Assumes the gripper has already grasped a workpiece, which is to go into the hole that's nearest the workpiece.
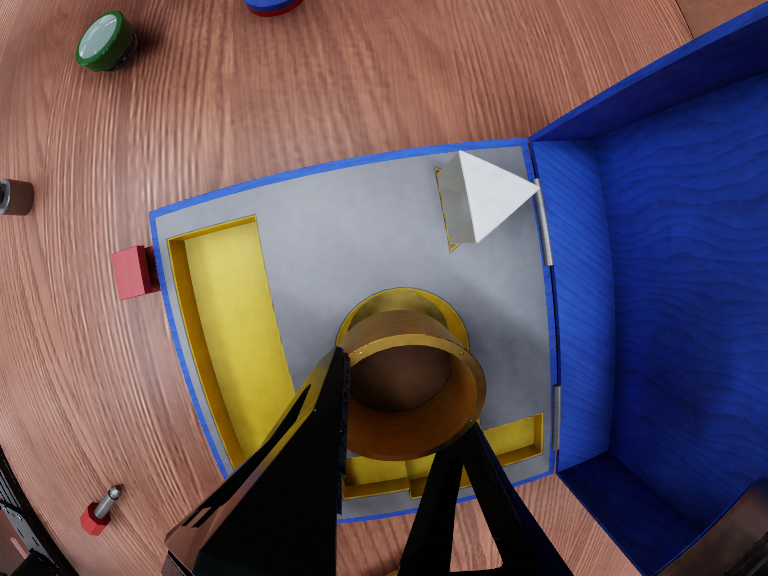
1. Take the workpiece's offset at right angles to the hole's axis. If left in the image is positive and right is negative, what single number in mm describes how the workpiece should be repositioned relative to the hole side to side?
-4 mm

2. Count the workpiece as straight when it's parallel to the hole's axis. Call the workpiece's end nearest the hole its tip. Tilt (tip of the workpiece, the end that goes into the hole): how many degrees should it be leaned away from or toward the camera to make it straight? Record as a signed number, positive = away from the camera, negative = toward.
15°
